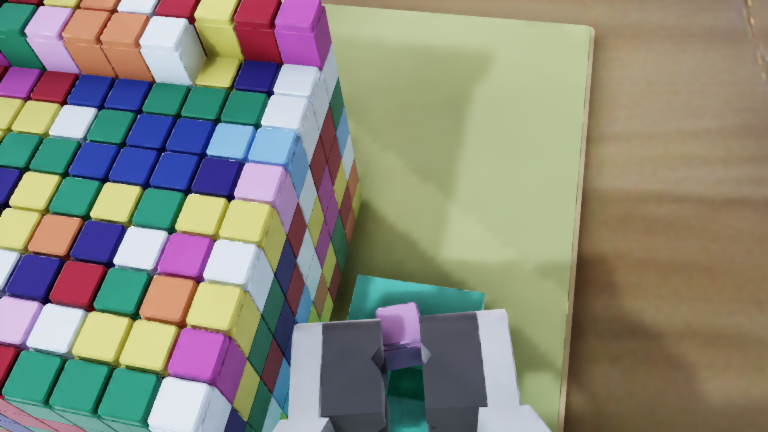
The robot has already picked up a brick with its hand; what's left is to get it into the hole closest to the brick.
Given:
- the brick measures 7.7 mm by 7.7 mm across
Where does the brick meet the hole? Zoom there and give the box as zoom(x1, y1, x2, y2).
zoom(340, 290, 470, 420)
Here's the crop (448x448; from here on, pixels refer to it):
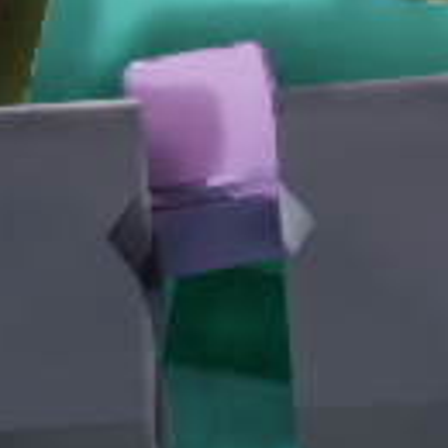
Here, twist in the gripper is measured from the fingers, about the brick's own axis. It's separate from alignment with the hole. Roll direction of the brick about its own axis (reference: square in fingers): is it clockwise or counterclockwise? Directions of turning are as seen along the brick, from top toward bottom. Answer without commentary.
Counterclockwise
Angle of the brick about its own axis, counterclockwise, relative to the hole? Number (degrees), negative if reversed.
20.7
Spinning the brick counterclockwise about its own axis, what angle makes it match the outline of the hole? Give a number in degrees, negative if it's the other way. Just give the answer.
-20.7
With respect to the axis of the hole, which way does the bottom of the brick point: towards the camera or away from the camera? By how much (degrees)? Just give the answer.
Towards, 0.9°
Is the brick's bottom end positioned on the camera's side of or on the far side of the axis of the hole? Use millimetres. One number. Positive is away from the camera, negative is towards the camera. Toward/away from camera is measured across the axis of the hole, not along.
3.0
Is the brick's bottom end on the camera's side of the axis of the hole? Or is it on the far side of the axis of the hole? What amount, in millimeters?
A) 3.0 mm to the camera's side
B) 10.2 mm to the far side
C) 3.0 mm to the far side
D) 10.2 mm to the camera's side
C
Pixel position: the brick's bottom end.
(217, 201)
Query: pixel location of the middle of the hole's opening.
(230, 298)
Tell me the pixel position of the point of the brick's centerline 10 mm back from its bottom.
(205, 125)
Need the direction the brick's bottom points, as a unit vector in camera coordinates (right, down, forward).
[0.08, 0.54, 0.84]
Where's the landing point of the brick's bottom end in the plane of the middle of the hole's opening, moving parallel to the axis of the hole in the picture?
(225, 247)
